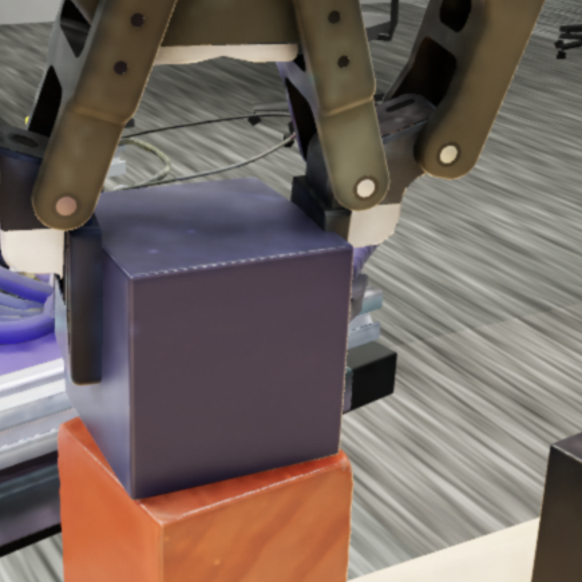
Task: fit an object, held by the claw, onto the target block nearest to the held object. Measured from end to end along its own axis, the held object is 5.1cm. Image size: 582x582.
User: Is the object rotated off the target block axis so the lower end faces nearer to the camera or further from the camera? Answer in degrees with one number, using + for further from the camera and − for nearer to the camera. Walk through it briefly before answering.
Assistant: If it were straight, the object would be seen about 61° from end-on
It's seen about 60° from end-on
Its upper end leans 61 - 60 = 1° nearer to the camera, so its lower end points further from the camera
Answer: 1
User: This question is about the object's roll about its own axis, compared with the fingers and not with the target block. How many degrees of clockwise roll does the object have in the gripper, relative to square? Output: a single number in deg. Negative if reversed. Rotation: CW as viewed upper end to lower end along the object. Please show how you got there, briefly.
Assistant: Across its lower end, its midline runs from [95, 445] to [291, 405]
Square in the fingers, that would run from [91, 438] to [296, 411]
So it's rolled about 7° anticlockwise
Answer: -7
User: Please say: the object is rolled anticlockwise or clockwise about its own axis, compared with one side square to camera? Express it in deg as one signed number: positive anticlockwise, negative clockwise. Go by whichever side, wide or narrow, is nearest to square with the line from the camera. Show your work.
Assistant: Across its lower end, its midline runs from [95, 445] to [291, 405]
Square to the camera, that would run from [90, 423] to [302, 425]
So it's rolled about 23° anticlockwise
Answer: 23
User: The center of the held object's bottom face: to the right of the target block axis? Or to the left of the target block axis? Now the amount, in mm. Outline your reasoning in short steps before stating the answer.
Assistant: Lower end at [197, 424], target block at [202, 438]
Gap along the axis ≈ 0.9 mm
Pushed straight on, it lands at [197, 427]
Its miss has a component of 5.3 px to the left
Scale that way ≈ 4.35 px/mm
Offset = 5.3 / 4.35 = 1.2 mm
Answer: 1.2 mm left
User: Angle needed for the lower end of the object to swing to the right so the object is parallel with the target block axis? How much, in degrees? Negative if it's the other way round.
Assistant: 1
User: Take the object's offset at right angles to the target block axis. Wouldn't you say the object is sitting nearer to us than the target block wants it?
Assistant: No
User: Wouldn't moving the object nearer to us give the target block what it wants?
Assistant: Yes
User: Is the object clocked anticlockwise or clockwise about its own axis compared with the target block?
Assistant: Clockwise
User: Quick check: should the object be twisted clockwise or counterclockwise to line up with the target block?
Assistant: counterclockwise
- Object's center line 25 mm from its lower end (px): [199, 327]
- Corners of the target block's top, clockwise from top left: [56, 420], [232, 371], [355, 457], [163, 525]
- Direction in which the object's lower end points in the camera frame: [-0.05, 0.92, 0.39]
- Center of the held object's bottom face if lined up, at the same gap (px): [202, 435]
